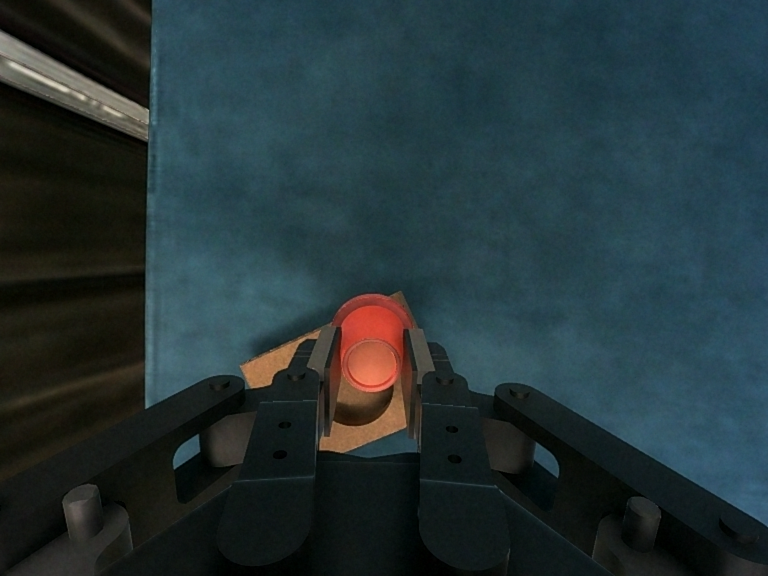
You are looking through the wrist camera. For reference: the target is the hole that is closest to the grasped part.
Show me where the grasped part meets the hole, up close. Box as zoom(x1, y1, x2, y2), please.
zoom(170, 200, 480, 510)
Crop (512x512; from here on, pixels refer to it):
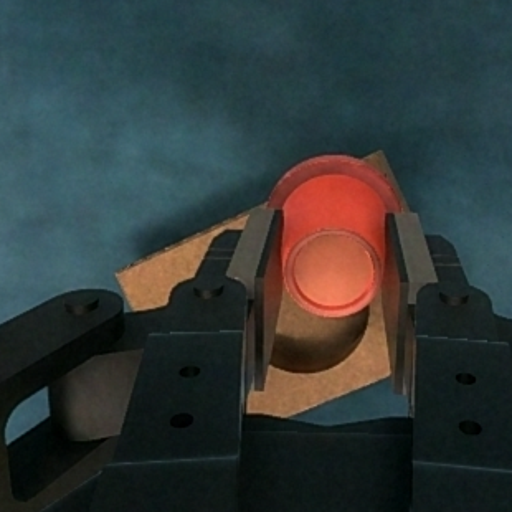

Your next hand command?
Swing the grasped part's tail end 8° to the left and 11° toward the top of the picture, pivoting on its leading end. Shift the grasped part 9.8 mm to the left and 23.8 mm toward the bottom of the picture. Then guide it straight in.
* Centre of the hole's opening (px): (300, 306)
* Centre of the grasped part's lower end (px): (334, 219)
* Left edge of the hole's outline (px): (232, 303)
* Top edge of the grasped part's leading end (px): (333, 154)
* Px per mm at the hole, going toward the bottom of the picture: 3.8
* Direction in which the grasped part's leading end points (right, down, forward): [-0.02, -0.25, 0.97]
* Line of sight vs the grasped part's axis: 21°
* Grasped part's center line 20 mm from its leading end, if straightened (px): (320, 235)
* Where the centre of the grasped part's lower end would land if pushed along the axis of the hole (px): (337, 215)
